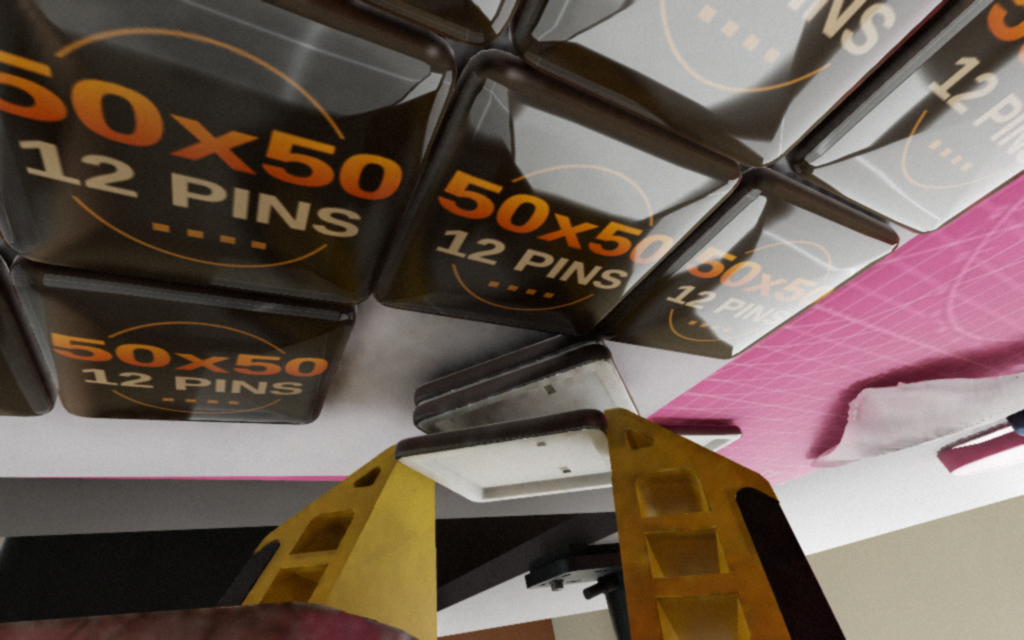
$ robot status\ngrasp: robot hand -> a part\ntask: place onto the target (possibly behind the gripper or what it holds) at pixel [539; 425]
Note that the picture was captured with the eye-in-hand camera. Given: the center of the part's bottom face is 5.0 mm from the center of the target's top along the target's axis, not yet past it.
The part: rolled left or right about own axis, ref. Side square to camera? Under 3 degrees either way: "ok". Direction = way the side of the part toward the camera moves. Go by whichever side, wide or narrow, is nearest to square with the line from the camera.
left
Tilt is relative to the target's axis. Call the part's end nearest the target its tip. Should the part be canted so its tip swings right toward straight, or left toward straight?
Left
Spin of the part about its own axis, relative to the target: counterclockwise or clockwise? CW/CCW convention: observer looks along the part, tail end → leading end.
clockwise
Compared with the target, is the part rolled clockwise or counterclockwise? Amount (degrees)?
2 degrees clockwise
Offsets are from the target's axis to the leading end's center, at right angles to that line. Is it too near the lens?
No
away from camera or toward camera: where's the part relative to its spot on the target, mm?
away from camera, 1.3 mm
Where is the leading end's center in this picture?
(524, 448)
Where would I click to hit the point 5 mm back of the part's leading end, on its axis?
(525, 467)
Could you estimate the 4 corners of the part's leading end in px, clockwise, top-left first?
(399, 433), (594, 400), (627, 461), (477, 481)
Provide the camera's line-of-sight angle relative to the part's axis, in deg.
72
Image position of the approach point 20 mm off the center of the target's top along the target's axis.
(555, 501)
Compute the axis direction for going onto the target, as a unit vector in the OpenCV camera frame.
[-0.17, -0.81, 0.56]
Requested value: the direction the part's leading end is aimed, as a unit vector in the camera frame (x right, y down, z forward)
[-0.03, -0.84, 0.55]
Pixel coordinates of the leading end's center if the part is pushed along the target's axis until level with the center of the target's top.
(521, 431)
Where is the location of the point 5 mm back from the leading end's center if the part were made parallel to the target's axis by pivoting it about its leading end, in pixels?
(528, 467)
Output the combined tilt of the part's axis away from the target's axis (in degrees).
8
